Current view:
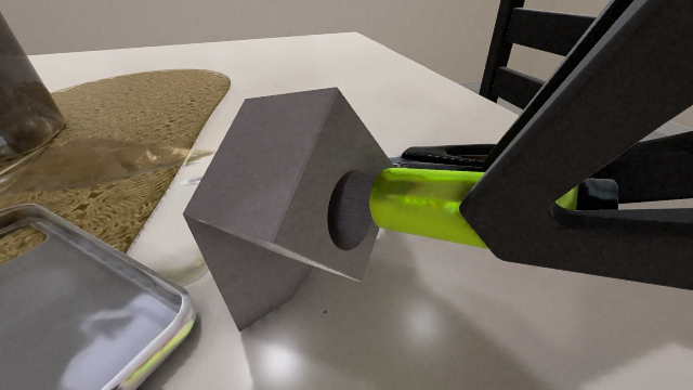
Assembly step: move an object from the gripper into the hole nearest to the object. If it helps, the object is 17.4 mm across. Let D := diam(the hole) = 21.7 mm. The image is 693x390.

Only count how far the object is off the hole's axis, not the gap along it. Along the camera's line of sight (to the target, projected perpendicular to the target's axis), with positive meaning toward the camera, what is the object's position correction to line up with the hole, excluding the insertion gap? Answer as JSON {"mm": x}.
{"mm": 9.4}

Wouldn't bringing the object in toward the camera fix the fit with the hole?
Yes

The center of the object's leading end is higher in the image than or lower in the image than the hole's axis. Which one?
higher
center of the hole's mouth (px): (353, 210)
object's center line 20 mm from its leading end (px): (455, 206)
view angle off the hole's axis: 56 degrees
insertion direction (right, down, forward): [-0.80, -0.11, 0.58]
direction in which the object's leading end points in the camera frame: [-0.80, -0.10, 0.59]

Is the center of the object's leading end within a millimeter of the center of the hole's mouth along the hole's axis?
no
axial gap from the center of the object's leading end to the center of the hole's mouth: 3.2 mm
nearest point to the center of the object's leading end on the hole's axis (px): (363, 212)
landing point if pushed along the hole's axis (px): (373, 196)
